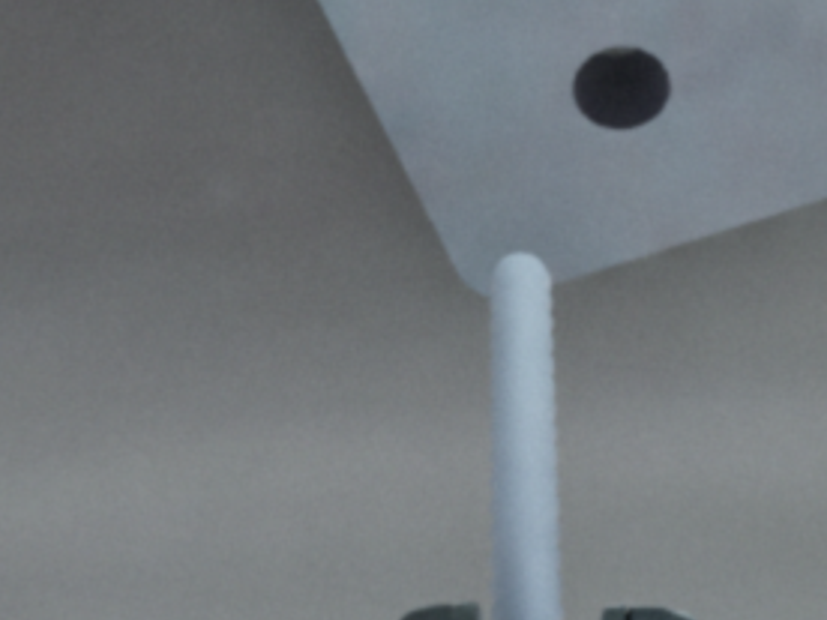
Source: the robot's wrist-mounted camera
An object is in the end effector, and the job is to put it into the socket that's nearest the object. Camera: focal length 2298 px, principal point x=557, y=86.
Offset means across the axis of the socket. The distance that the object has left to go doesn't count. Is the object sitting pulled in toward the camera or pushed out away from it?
Pushed out away from the camera, 3.2 mm.
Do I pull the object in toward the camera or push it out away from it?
Pull it in toward the camera, 3.2 mm.
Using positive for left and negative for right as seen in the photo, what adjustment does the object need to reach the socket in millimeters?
-6.5 mm
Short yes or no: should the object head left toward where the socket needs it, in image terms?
No
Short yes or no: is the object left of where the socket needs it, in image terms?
Yes
